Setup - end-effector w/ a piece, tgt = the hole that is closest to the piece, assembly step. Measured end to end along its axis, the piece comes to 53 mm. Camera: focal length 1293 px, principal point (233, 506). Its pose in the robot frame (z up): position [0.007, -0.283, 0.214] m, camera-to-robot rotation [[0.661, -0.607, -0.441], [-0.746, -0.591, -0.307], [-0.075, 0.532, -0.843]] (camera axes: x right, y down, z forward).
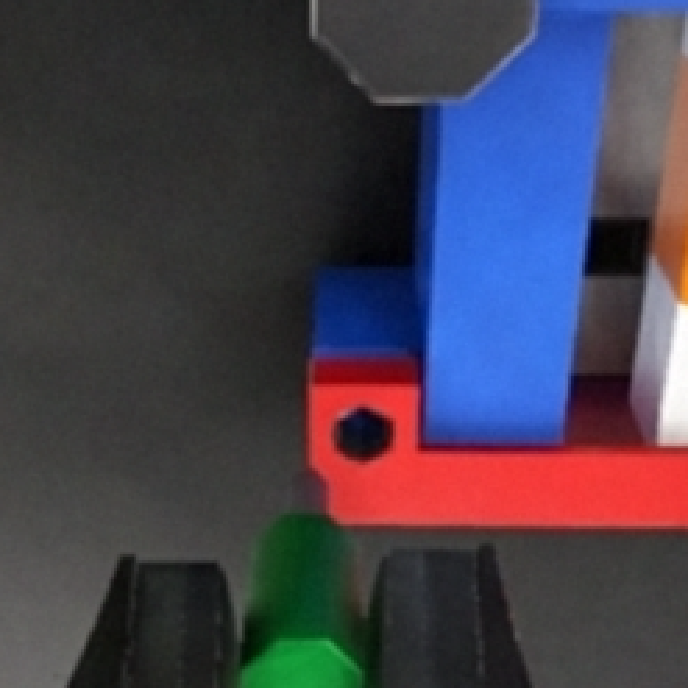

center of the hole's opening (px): (363, 434)
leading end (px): (309, 474)
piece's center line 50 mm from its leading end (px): (301, 675)
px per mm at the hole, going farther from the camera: 5.9
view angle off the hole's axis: 29°
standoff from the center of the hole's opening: 6.5 mm
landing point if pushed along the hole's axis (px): (310, 452)
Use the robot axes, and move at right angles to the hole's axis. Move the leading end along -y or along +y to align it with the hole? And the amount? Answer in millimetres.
-y, 3.5 mm
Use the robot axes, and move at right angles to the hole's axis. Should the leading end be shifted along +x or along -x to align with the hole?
+x
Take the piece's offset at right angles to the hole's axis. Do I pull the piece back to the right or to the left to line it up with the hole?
right
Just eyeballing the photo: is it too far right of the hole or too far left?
It's too far left.
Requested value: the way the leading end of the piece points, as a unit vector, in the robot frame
[-0.05, -0.04, -1.00]
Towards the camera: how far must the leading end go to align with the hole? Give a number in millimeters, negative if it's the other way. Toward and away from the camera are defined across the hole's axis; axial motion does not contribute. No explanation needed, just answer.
3.2
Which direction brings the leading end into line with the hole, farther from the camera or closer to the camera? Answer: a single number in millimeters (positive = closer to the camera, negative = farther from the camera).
3.2
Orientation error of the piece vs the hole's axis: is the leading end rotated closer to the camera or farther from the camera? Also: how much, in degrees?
farther, 4°
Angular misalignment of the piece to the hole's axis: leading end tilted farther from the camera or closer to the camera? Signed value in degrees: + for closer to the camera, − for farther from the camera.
-4
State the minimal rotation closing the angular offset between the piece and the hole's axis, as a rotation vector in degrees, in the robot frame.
[2, -3, 0]
